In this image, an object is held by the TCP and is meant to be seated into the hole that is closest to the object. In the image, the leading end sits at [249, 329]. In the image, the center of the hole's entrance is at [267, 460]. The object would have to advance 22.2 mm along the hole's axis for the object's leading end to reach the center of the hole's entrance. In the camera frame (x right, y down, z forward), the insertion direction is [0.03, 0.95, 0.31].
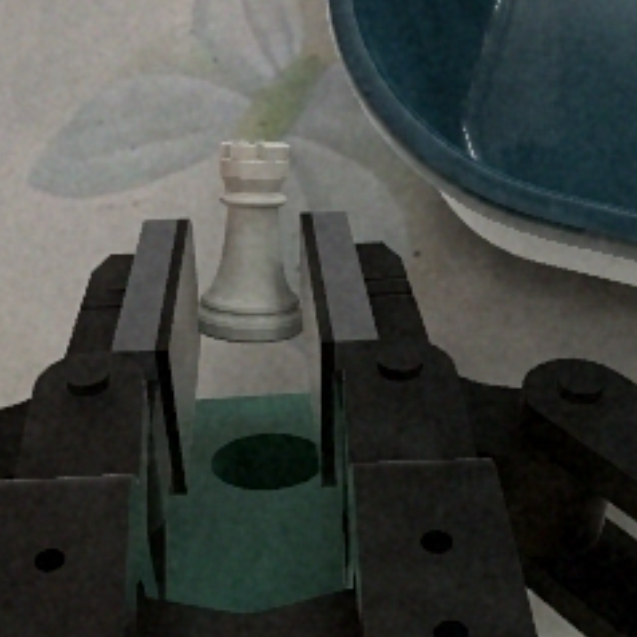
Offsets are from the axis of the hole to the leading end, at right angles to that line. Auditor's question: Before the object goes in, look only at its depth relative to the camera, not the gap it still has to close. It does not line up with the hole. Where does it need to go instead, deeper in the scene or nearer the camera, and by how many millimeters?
Nearer the camera, 2.5 mm
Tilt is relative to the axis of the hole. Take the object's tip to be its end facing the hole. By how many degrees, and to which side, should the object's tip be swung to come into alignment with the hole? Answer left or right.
5 degrees, right
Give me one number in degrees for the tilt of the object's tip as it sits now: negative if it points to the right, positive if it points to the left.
+5°
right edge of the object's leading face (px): [304, 330]
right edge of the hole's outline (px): [325, 456]
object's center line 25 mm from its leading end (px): [254, 168]
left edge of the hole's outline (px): [210, 463]
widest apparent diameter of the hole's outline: 115 px
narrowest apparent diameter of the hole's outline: 57 px
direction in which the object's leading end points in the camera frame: [-0.05, 0.98, 0.21]
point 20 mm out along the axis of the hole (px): [261, 347]
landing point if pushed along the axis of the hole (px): [257, 453]
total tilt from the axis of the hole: 7 degrees
